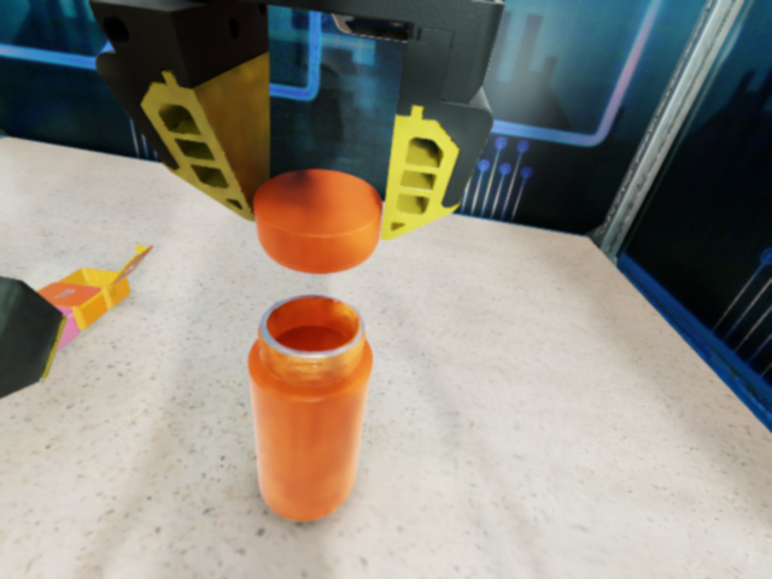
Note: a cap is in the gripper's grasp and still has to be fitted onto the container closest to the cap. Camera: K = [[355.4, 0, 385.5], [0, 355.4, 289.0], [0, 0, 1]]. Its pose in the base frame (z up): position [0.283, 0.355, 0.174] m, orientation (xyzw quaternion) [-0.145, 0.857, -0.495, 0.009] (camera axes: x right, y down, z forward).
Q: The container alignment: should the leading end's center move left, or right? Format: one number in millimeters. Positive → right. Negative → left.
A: -1.5
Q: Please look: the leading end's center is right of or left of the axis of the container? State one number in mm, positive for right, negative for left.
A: 1.5
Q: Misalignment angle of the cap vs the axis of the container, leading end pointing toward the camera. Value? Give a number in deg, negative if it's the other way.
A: -13
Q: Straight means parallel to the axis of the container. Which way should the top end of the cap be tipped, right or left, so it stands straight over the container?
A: It should be tipped right.
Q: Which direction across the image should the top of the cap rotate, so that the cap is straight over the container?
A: Right
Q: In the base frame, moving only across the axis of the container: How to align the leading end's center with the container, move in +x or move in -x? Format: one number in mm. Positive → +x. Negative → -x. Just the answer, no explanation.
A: -9.7
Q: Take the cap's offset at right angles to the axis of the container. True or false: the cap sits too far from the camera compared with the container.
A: True
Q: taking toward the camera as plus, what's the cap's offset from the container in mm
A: -27.8 mm
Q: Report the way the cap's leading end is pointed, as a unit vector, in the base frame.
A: [0.05, -0.23, -0.97]
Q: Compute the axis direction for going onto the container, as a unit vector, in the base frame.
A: [0.00, 0.00, -1.00]
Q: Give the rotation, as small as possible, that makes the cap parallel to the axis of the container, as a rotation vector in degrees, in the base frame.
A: [13, 3, 0]
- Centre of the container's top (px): (313, 321)
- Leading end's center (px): (320, 235)
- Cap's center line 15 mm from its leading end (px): (319, 205)
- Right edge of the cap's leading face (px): (377, 236)
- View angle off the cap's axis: 54 deg
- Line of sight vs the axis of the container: 53 deg
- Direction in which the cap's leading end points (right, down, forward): [-0.11, 0.71, 0.70]
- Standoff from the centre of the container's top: 25.5 mm
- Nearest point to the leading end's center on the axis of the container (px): (315, 265)
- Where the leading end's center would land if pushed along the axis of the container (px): (318, 285)
